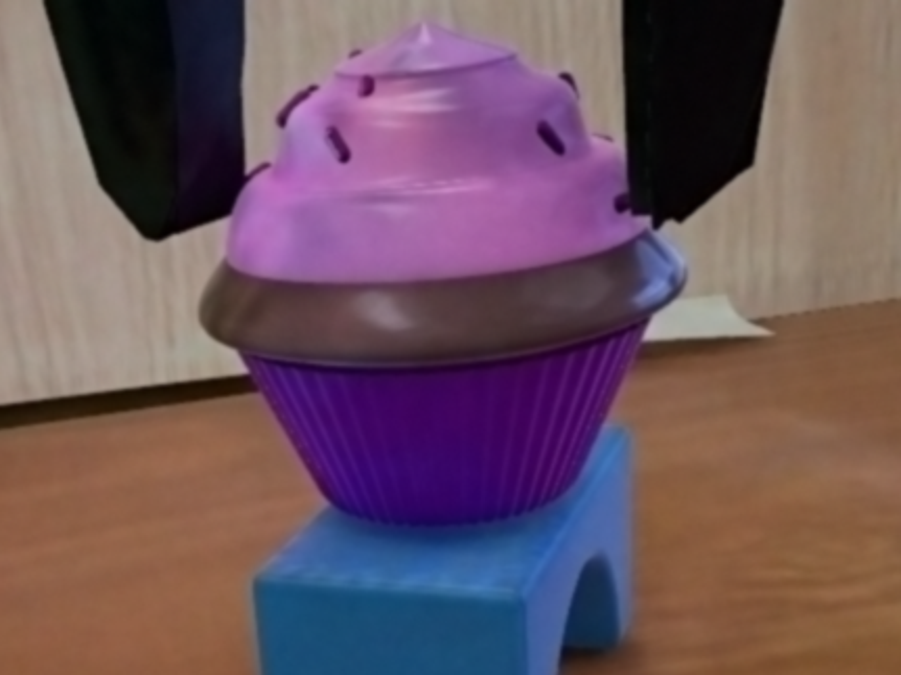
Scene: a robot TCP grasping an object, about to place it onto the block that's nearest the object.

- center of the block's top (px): x=458, y=491
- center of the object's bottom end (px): x=449, y=486
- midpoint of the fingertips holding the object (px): x=425, y=227
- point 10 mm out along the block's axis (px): x=454, y=410
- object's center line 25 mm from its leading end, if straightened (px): x=439, y=275
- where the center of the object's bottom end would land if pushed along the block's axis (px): x=450, y=501
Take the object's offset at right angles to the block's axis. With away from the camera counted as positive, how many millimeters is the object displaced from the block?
-3.7 mm
